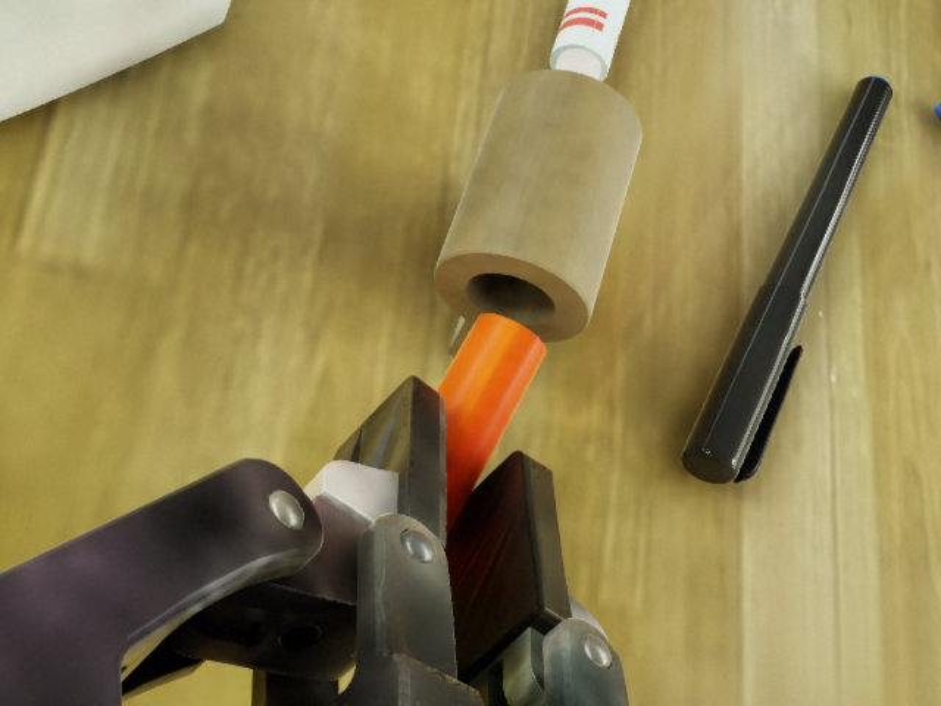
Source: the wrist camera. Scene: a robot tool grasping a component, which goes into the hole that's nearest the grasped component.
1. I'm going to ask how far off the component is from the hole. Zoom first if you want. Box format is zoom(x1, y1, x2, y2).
zoom(380, 270, 640, 530)
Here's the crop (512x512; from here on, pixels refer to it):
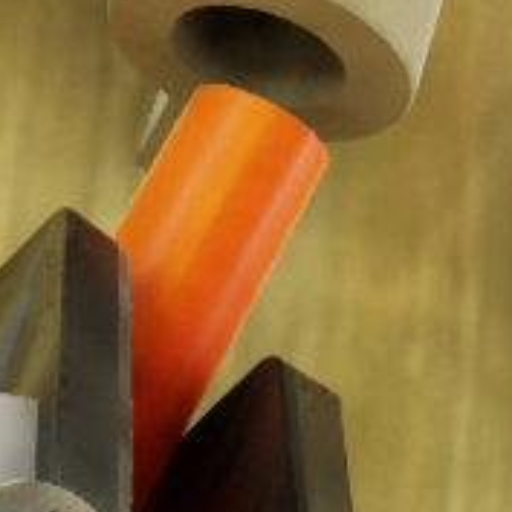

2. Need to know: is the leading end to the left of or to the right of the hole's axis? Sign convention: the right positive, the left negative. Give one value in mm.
2.3

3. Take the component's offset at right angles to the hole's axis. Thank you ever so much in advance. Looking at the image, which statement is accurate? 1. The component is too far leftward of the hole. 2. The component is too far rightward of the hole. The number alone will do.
2

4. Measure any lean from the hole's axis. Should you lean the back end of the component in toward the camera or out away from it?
toward

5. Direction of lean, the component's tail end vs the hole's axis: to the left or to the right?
Left

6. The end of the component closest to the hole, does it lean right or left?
It leans right.
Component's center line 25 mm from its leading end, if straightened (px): (183, 369)

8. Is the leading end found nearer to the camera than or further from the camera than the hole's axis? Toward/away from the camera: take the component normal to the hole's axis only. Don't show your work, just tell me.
Further

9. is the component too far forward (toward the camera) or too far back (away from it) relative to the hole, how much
too far back, 2.7 mm
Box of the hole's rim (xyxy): [169, 5, 347, 108]
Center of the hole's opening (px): (257, 58)
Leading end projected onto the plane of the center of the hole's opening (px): (276, 79)
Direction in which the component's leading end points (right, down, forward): [0.47, -0.83, 0.30]
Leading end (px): (261, 126)
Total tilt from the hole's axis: 13°
